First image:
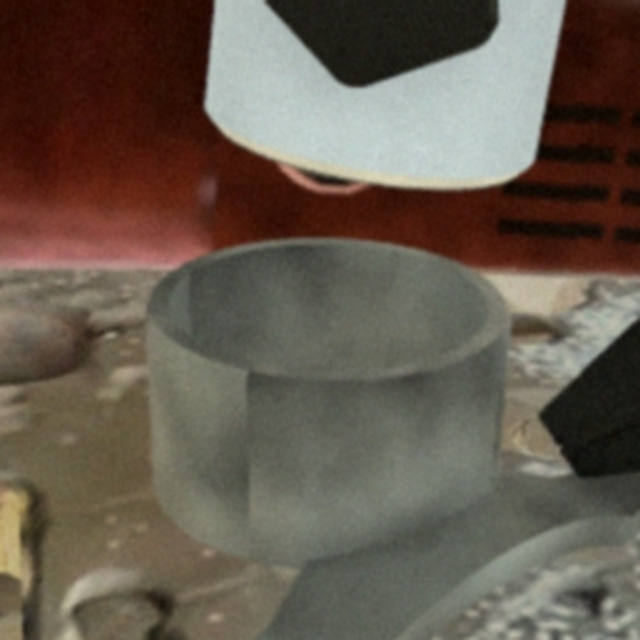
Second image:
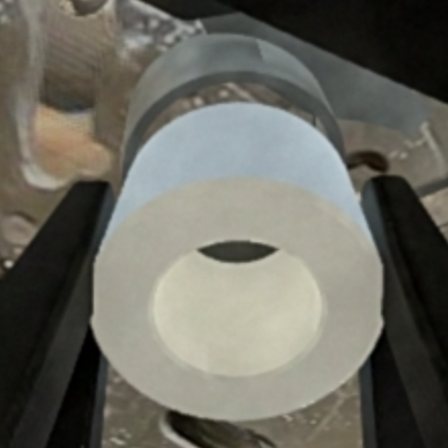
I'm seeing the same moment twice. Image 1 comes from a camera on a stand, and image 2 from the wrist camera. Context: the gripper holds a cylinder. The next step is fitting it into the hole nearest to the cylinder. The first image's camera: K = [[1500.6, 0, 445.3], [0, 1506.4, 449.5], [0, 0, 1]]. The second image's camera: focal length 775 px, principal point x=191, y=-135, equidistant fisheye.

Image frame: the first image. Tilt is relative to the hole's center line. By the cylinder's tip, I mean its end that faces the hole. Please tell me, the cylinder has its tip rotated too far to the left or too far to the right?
Too far to the left.
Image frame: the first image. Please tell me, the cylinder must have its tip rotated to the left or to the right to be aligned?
To the right.
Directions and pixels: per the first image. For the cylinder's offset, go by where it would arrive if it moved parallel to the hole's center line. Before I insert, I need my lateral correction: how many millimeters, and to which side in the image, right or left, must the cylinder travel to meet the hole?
3.8 mm, left
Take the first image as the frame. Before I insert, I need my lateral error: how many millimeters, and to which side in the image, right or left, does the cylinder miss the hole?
3.8 mm, right
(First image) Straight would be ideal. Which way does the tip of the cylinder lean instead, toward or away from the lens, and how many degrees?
Toward the lens, 3°
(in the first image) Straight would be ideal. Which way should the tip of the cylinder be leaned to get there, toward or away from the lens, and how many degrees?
Away from the lens, 3°
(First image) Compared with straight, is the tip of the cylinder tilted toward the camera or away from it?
The tip is tilted 3° toward the camera.
